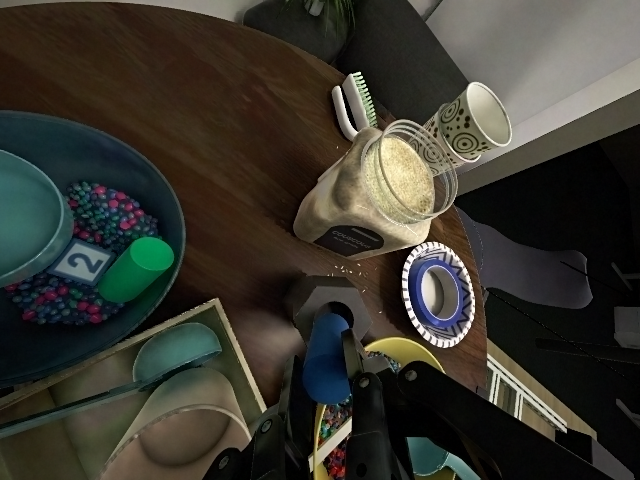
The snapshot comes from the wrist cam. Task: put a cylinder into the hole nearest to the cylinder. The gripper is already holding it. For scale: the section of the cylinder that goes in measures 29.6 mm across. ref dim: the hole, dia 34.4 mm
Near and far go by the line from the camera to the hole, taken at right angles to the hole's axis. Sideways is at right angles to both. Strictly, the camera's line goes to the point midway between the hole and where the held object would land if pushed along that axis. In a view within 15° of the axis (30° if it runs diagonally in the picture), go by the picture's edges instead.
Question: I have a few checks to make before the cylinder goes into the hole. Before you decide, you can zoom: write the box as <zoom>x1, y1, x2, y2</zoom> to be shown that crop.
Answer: <zoom>270, 280, 400, 410</zoom>
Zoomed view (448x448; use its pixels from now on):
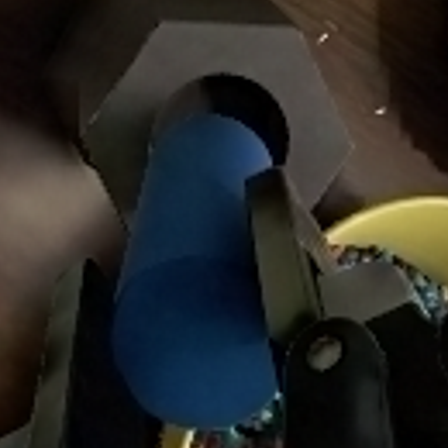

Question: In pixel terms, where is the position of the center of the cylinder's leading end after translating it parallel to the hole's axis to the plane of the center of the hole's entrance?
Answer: [205, 161]

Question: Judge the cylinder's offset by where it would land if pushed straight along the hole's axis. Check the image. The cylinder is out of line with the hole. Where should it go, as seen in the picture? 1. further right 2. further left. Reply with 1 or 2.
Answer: 1

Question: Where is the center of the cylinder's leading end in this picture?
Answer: [210, 174]

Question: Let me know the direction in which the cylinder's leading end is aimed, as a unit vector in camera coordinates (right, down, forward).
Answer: [0.08, -0.06, 0.99]

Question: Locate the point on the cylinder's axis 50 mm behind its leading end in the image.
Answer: [200, 307]

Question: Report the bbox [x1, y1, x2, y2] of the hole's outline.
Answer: [149, 73, 289, 212]

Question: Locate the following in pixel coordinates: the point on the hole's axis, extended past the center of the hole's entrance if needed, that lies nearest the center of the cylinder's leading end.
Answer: [225, 156]

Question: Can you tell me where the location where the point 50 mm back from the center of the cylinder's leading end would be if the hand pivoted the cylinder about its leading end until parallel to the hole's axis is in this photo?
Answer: [256, 306]

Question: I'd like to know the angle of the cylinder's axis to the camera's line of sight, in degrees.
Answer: 25°

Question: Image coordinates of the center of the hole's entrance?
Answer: [219, 143]

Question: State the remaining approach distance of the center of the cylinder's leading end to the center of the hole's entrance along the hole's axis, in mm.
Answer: 7 mm

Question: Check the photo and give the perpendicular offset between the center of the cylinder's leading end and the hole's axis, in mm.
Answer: 6 mm
